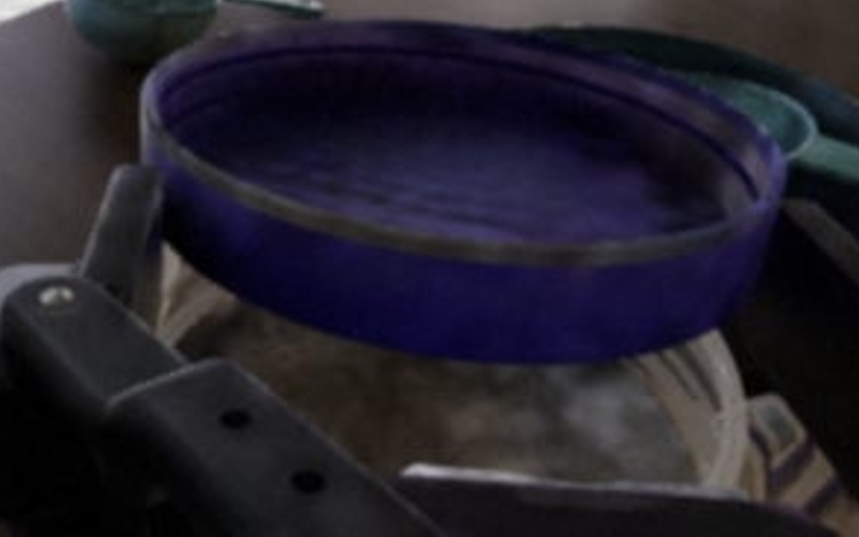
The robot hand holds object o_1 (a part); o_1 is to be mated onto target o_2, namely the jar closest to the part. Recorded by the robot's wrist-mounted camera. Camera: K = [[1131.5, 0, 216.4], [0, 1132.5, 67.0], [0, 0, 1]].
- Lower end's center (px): [436, 203]
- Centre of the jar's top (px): [427, 327]
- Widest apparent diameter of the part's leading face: 620 px
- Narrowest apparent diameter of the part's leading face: 256 px
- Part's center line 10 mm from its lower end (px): [443, 143]
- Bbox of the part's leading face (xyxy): [144, 101, 755, 370]
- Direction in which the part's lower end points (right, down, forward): [-0.05, 0.95, 0.31]
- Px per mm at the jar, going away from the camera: 4.2
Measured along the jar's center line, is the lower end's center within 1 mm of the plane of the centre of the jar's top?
No
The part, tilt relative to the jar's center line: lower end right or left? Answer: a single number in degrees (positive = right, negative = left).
+1
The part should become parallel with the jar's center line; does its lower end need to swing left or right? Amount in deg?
1 deg left
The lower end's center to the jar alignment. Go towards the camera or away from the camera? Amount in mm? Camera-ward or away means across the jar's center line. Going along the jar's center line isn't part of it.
11.9 mm towards
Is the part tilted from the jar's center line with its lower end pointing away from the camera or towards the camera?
Towards
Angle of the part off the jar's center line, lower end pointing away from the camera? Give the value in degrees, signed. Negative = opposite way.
-9
